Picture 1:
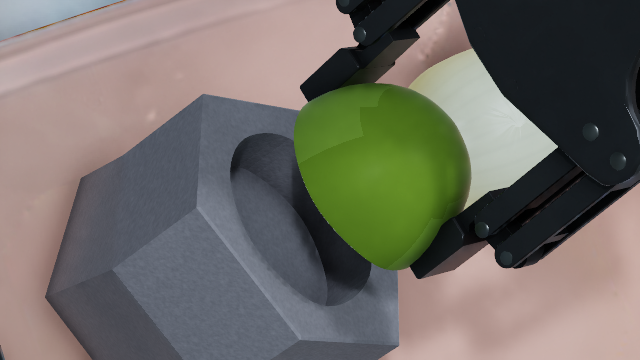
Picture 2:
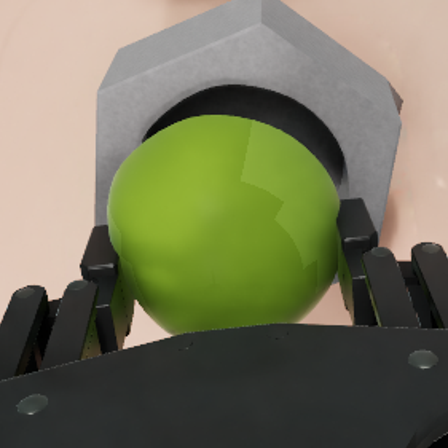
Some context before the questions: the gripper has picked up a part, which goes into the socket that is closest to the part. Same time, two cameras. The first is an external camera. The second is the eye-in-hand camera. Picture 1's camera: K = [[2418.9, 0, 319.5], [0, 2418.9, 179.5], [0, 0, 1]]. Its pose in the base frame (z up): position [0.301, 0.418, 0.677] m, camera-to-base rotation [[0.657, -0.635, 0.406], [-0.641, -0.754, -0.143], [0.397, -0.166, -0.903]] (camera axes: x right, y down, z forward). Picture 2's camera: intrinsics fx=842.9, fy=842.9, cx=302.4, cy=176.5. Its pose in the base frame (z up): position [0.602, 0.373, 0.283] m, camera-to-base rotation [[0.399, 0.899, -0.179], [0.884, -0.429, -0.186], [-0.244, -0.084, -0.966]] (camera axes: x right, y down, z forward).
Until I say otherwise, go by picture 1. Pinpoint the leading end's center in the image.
(366, 184)
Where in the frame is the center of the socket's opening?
(303, 219)
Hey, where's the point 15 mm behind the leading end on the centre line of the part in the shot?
(405, 155)
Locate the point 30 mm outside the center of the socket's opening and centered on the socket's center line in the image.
(381, 163)
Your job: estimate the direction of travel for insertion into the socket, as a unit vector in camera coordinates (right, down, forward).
[-0.70, 0.50, 0.50]
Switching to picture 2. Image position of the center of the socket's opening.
(243, 187)
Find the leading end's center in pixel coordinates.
(227, 225)
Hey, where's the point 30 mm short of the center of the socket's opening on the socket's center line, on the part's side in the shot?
(239, 248)
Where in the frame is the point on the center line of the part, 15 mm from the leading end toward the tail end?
(223, 259)
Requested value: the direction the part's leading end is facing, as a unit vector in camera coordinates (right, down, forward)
[-0.03, -0.43, 0.90]
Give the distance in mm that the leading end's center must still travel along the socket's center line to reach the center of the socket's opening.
24.3 mm
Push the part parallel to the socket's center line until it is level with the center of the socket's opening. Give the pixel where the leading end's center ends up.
(231, 178)
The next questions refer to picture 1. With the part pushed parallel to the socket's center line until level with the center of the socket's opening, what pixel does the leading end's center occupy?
(302, 228)
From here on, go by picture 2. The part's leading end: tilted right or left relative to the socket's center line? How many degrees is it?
0 degrees
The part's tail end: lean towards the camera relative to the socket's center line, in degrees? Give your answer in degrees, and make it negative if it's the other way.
1
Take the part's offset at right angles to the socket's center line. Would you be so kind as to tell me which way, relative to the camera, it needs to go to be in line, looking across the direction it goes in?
Away from the camera
